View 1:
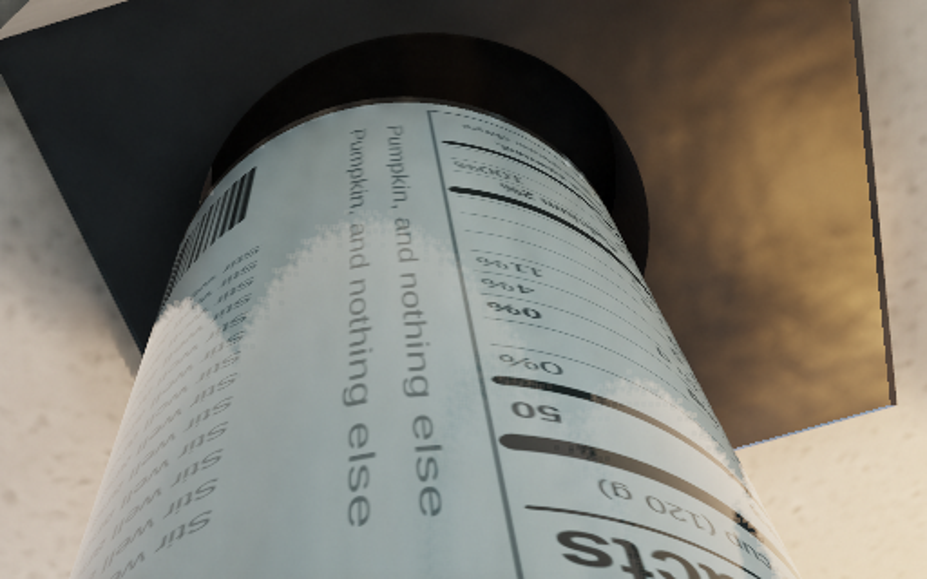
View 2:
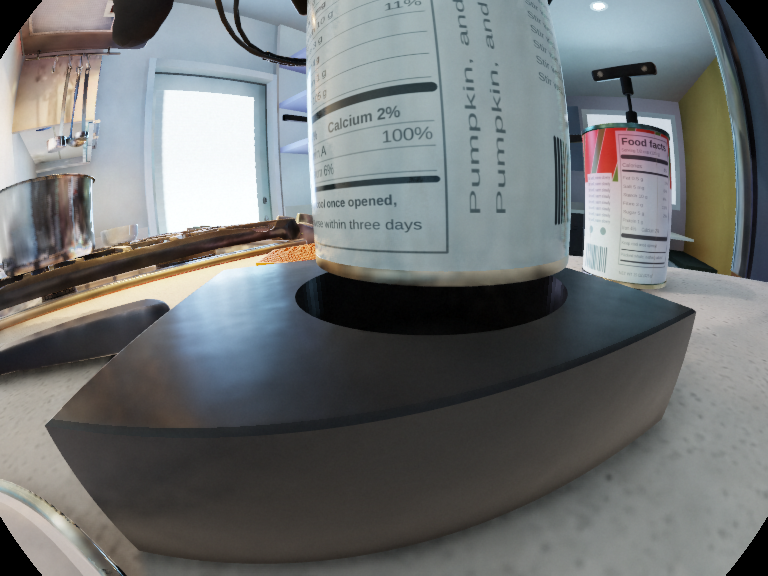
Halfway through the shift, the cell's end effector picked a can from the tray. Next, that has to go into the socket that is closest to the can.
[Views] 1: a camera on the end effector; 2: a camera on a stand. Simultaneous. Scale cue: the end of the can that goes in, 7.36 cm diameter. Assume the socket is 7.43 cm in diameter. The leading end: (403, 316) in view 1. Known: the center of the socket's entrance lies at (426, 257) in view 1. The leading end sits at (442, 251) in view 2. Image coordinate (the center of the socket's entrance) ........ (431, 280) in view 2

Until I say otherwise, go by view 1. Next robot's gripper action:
Shift the can 5 mm right and 7 mm closer to the camera. Then push it straight in.
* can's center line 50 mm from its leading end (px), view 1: (420, 510)
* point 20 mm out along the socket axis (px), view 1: (435, 317)
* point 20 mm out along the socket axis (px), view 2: (429, 207)
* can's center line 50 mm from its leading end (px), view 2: (435, 86)
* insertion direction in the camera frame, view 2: [0.05, 0.96, 0.26]
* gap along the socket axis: 7 mm
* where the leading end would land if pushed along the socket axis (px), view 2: (442, 273)
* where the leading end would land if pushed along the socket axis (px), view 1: (401, 296)
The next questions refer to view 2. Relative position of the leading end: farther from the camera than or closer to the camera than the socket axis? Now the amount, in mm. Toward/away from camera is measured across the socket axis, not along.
farther, 8 mm
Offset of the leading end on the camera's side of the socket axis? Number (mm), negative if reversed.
-8
